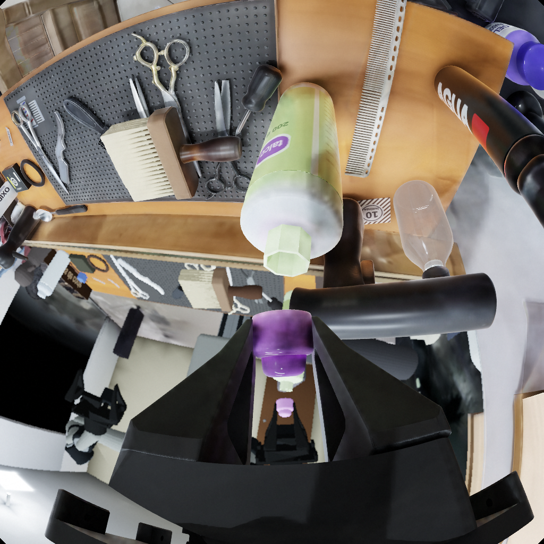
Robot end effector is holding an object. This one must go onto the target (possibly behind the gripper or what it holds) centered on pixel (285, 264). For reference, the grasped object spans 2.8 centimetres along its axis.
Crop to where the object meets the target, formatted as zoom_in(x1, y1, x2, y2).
zoom_in(180, 240, 380, 440)
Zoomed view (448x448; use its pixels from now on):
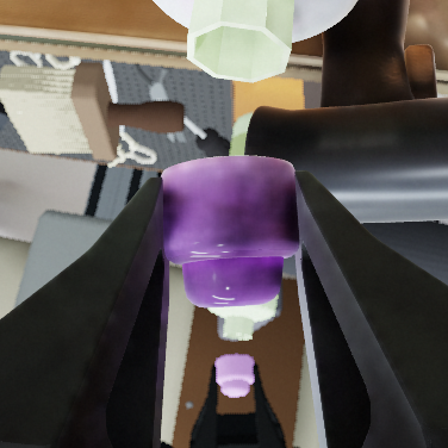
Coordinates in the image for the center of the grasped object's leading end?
x=227, y=170
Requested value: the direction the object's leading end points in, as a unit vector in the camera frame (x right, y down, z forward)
[-0.05, -0.92, 0.38]
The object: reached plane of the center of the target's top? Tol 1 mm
no
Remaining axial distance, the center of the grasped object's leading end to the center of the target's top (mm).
20.5 mm
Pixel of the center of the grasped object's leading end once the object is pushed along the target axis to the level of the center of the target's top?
x=239, y=85
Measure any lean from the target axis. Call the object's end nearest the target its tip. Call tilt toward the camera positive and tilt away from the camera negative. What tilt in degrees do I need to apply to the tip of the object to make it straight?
-10°
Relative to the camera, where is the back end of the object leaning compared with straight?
Away from the camera
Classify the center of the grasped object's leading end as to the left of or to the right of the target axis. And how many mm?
1.3 mm right
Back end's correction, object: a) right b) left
b
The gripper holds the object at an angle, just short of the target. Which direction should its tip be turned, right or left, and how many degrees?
Right, 11 degrees
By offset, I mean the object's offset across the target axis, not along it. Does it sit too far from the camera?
Yes.
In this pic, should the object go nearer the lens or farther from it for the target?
Nearer
